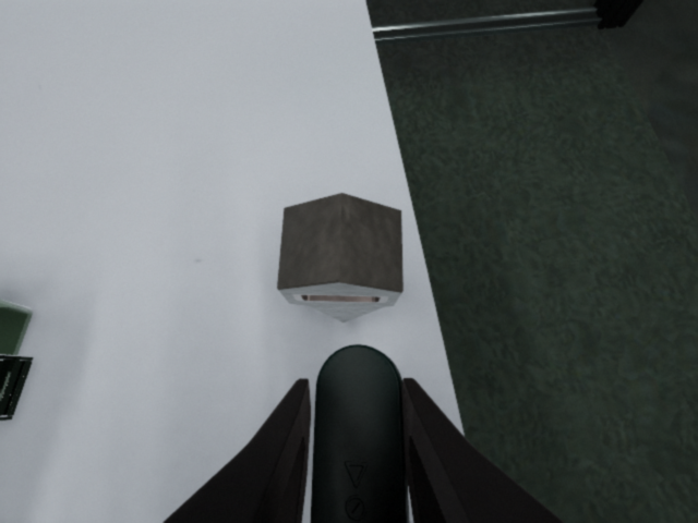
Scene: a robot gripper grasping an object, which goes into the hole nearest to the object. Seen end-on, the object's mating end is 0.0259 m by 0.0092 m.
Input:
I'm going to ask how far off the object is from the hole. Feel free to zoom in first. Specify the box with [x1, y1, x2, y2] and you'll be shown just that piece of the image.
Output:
[210, 153, 580, 523]
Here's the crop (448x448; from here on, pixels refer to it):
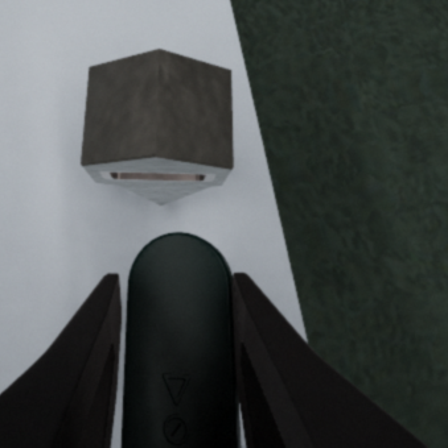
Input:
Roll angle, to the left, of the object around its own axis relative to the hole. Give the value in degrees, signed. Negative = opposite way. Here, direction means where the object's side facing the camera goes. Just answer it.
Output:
15
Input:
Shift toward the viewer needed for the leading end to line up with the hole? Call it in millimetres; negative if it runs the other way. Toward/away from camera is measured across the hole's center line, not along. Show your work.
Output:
Leading end at (181, 233), hole at (157, 176)
Gap along the axis ≈ 16.1 mm
Pushed straight in, it lands at (181, 173)
Its miss has a component of 4.0 px toward the viewer
Scale that way ≈ 0.75 px/mm
Offset = 4.0 / 0.75 = 5.3 mm
=> -5.3
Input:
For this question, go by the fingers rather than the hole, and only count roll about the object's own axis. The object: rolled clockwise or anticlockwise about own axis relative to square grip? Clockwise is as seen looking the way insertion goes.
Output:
Anticlockwise
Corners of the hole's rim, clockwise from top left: (108, 171), (206, 174), (203, 181), (113, 179)
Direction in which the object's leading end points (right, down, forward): [0.01, -0.94, 0.33]
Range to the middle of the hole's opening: 12.4 cm
